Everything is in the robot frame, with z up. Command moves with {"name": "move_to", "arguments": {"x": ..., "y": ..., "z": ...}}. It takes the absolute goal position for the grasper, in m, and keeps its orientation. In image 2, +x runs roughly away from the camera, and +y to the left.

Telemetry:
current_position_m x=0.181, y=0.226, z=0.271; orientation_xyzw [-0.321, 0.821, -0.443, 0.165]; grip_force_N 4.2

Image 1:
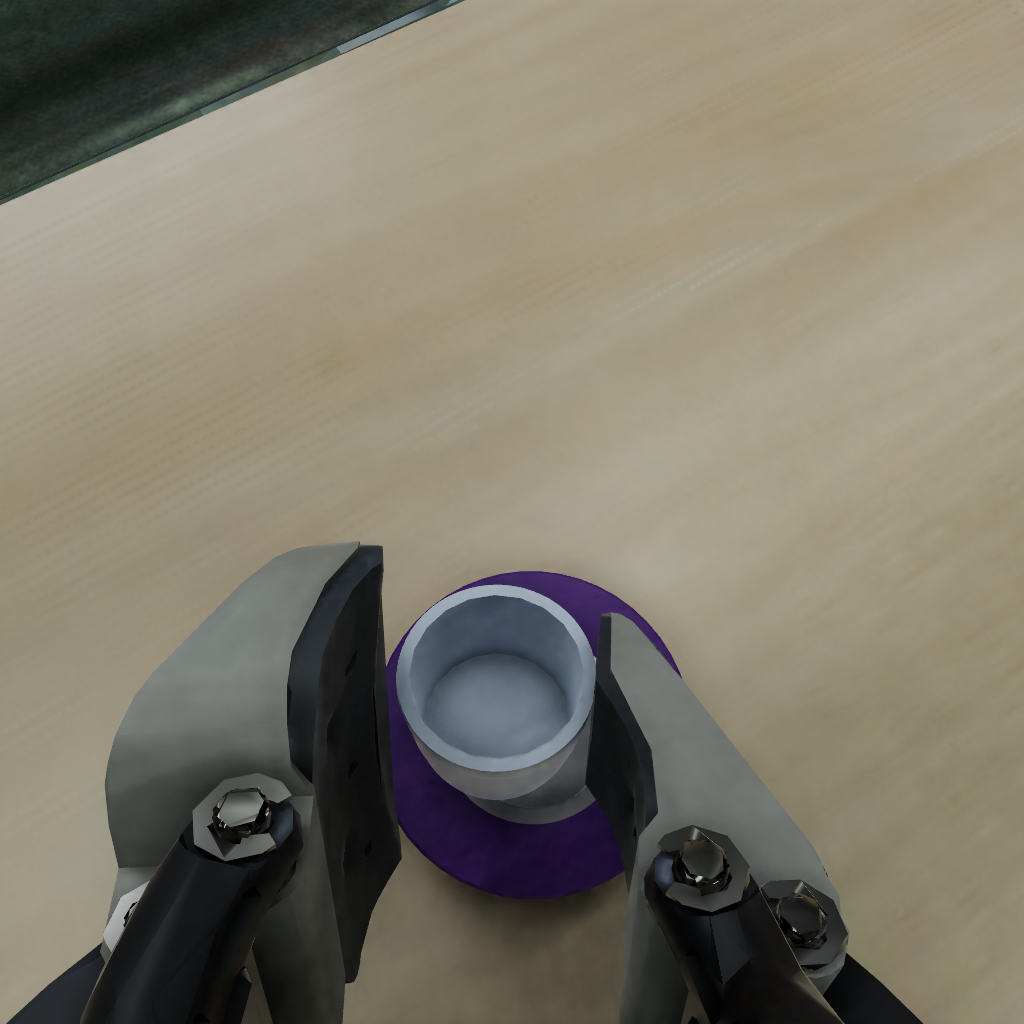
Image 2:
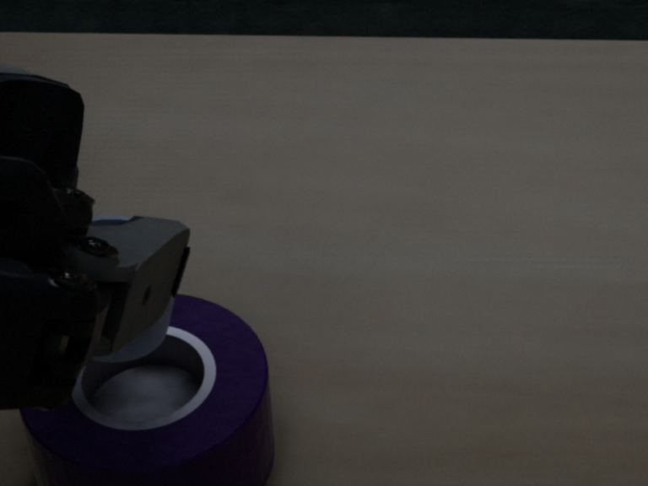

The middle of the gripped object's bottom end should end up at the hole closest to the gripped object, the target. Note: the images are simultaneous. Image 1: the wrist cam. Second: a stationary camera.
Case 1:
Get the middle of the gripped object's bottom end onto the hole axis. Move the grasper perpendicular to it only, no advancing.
{"name": "move_to", "arguments": {"x": 0.177, "y": 0.220, "z": 0.271}}
